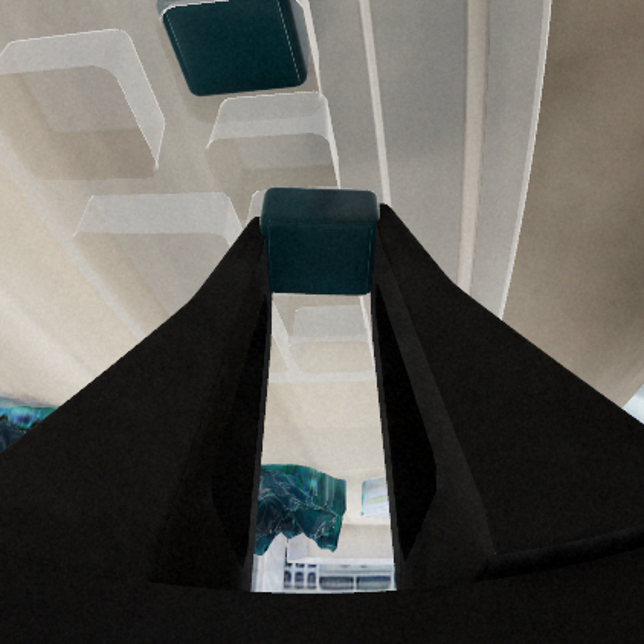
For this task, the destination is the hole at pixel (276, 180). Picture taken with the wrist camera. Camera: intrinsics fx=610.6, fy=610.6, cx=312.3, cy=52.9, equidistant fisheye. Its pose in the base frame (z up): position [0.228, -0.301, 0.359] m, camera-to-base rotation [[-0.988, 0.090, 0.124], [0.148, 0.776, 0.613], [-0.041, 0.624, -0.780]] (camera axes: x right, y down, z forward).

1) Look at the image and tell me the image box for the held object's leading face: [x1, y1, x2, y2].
[264, 181, 377, 261]

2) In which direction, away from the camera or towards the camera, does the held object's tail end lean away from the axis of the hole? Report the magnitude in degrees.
towards, 11 deg

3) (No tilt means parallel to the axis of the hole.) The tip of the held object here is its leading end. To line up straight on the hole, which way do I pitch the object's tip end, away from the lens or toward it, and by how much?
Toward the lens, 11°

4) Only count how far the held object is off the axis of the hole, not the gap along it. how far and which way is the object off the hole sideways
9 mm right

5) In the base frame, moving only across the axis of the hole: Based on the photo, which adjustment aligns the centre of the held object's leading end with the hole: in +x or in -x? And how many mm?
+x, 7 mm

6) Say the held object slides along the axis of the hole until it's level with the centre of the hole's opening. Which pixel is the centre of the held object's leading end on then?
(320, 209)

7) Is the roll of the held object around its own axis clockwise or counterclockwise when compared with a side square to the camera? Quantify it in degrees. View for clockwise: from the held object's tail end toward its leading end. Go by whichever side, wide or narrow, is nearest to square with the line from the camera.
0 deg

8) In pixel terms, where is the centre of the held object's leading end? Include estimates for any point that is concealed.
(320, 224)

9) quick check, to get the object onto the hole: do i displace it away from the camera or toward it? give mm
toward the camera, 8 mm

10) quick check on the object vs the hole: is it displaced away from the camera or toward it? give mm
away from the camera, 8 mm

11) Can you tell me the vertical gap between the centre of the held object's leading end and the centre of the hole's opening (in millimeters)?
4 mm

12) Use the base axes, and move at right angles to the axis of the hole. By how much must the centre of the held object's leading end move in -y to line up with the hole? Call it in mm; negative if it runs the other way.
10

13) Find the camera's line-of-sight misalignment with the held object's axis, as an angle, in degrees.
44 deg

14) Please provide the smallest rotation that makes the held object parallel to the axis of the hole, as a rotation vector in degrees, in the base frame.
[-11, 2, 0]

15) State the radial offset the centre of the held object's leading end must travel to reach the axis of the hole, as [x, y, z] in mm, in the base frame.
[6.9, -9.5, 0.0]

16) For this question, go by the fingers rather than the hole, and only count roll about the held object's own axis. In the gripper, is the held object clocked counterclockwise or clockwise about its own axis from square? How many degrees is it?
clockwise, 1 deg

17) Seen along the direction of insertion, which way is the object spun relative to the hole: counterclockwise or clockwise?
It's spun clockwise.

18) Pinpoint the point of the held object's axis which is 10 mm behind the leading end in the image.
(318, 263)

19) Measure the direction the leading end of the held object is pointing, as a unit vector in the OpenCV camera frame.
[0.04, -0.46, 0.89]
